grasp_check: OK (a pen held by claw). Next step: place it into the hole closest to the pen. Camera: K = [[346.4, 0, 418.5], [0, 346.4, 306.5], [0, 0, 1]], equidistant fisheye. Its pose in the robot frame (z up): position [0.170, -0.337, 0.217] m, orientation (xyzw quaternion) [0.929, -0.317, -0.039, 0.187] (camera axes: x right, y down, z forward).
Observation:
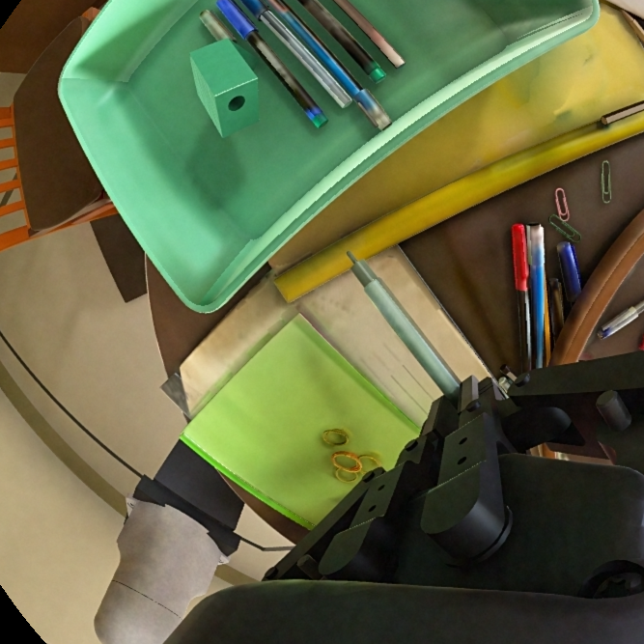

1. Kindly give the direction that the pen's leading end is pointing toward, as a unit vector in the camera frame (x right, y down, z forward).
[-0.61, -0.79, 0.02]

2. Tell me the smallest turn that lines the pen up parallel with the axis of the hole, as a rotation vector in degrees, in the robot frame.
[2, -1, -2]

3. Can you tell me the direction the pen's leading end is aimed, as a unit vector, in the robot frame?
[-0.03, 0.94, -0.34]

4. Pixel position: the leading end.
(347, 251)

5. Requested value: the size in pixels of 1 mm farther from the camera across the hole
1.2

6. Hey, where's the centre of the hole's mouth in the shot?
(236, 103)

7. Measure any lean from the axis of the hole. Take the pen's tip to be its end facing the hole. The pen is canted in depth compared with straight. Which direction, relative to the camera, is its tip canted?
Away from the camera

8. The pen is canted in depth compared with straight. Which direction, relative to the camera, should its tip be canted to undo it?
Toward the camera

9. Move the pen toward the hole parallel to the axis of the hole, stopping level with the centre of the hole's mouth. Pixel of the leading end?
(247, 107)

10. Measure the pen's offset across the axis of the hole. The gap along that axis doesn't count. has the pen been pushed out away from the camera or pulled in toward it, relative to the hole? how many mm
pushed out away from the camera, 8 mm

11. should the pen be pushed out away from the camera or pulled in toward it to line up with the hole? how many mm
pulled in toward the camera, 8 mm

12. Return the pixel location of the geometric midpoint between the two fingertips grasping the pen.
(466, 410)

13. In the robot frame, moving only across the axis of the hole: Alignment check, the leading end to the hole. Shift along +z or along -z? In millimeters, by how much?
8 mm +z

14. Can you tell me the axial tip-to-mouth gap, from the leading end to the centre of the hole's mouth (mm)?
102

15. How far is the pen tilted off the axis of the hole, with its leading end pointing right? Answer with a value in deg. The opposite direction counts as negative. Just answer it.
-1

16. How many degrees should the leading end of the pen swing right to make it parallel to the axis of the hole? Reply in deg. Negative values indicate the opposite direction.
1
